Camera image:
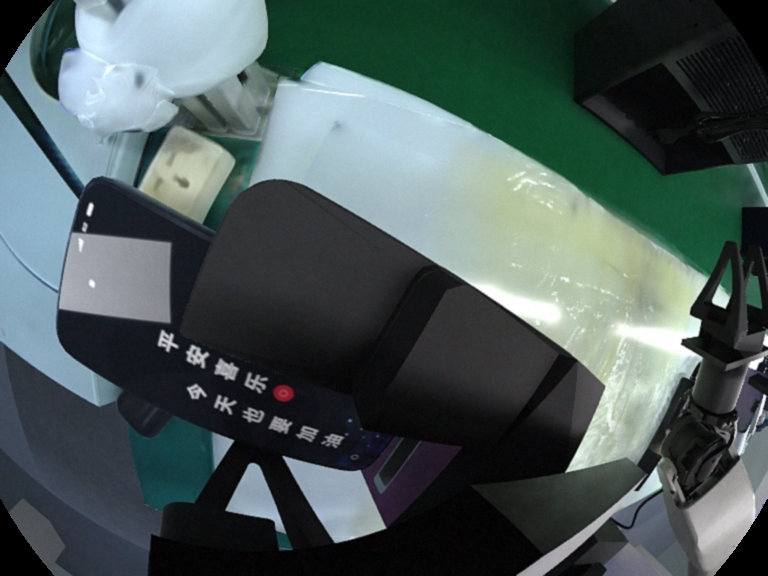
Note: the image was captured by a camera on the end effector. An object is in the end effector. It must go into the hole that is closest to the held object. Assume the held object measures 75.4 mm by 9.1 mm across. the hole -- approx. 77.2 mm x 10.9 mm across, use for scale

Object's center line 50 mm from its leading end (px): x=301, y=384
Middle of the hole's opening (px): x=420, y=426
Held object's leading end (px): x=404, y=417
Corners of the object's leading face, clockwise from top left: x=438, y=357, x=447, y=367, x=372, y=468, x=367, y=455
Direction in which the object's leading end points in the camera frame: [0.82, 0.44, 0.38]
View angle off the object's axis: 55°
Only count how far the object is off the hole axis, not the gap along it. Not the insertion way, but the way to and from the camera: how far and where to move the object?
1.9 mm farther from the camera
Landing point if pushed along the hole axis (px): x=423, y=422
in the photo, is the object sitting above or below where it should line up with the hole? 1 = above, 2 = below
1
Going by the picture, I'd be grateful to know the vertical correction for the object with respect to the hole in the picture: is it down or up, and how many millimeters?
Down, 2.5 mm
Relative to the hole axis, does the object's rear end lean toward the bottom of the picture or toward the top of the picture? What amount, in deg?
Up, 1°
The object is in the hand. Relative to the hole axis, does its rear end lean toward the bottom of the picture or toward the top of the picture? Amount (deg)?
Up, 1°
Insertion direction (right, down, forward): [0.81, 0.42, 0.40]
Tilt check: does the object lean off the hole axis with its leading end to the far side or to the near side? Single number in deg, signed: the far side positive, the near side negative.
-1
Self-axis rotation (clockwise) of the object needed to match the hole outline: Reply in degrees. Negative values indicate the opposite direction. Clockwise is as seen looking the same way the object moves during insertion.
-4
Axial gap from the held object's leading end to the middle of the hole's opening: 12.2 mm
